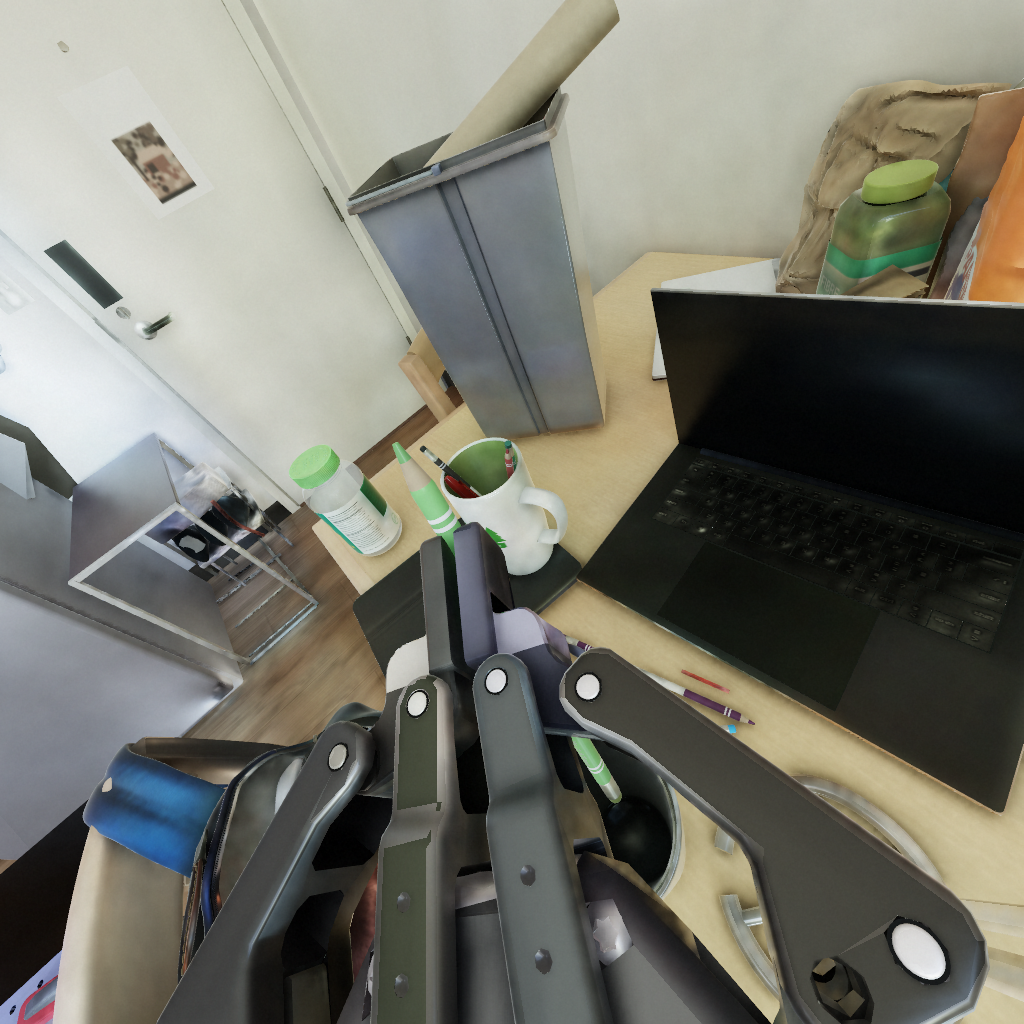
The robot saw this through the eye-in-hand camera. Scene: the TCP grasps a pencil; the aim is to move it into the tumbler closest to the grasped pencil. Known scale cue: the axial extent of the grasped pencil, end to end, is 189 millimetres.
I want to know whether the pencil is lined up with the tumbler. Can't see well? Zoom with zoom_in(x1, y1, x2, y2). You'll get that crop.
zoom_in(400, 560, 860, 1020)
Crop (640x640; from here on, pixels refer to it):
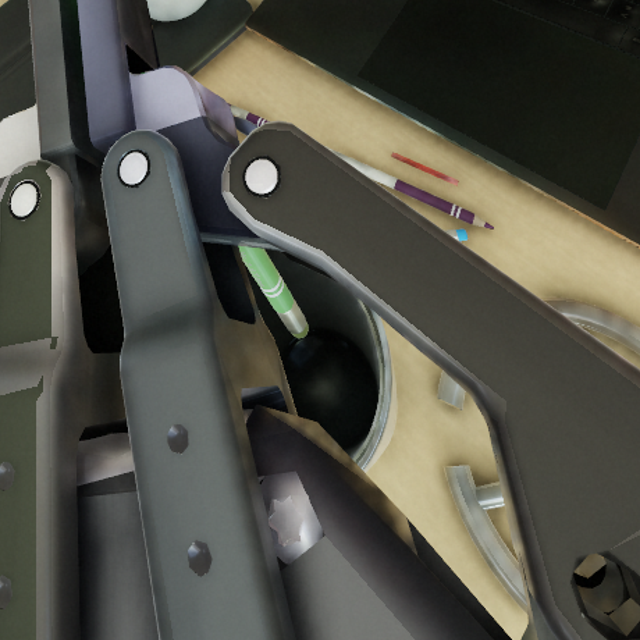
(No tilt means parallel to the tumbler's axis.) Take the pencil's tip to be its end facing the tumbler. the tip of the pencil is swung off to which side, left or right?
right
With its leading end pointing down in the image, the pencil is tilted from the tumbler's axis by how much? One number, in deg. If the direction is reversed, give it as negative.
+16
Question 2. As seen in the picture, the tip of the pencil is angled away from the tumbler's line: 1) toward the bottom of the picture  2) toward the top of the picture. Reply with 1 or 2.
1
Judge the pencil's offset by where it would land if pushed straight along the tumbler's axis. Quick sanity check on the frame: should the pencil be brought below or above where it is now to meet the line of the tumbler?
Below
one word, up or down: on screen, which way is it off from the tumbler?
up
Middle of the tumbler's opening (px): [265, 349]
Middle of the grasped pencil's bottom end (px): [300, 329]
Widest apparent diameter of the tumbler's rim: 278 px
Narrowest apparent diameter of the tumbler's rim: 223 px
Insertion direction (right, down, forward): [0.32, 0.61, 0.72]
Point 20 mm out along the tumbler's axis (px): [253, 341]
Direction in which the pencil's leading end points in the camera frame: [0.40, 0.77, 0.50]
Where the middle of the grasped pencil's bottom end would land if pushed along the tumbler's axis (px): [302, 331]
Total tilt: 17°
